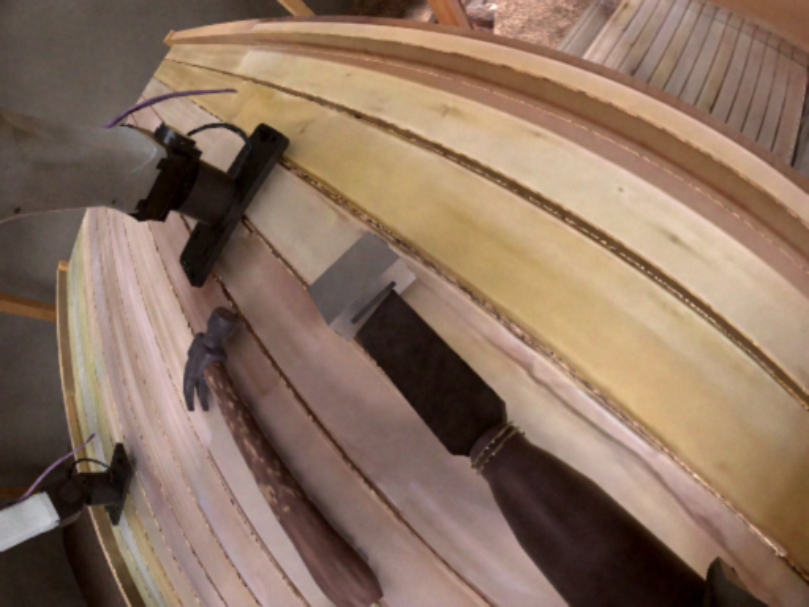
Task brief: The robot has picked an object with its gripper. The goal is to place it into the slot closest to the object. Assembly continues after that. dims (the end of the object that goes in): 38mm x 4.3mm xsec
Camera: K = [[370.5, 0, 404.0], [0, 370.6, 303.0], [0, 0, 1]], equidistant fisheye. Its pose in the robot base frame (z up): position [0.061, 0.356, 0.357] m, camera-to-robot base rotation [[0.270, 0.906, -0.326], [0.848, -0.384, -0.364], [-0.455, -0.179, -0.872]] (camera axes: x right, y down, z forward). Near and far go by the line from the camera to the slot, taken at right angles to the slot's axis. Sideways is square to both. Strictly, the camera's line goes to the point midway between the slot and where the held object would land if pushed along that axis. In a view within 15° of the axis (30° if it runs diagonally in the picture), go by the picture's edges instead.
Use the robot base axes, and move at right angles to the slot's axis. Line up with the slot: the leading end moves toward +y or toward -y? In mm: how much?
3.3 mm +y
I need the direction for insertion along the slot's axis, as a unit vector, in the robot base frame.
[-0.81, -0.48, -0.33]
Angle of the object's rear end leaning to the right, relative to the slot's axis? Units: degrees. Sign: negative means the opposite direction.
1
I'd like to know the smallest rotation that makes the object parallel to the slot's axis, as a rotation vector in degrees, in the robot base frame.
[0, 0, -1]
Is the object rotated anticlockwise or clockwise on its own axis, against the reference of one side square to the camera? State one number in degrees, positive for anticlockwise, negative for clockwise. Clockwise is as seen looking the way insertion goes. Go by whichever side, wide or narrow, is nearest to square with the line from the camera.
13
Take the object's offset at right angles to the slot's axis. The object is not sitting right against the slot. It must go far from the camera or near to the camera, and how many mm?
Near to the camera, by 2.7 mm.
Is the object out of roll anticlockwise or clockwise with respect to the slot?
anticlockwise
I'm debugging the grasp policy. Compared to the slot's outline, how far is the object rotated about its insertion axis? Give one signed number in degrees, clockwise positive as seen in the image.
-9°
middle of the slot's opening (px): [373, 302]
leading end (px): [374, 311]
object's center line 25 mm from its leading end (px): [392, 332]
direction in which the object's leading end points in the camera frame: [-0.49, -0.47, 0.73]
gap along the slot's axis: 4.1 mm
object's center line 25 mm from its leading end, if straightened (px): [392, 333]
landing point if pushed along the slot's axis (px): [371, 308]
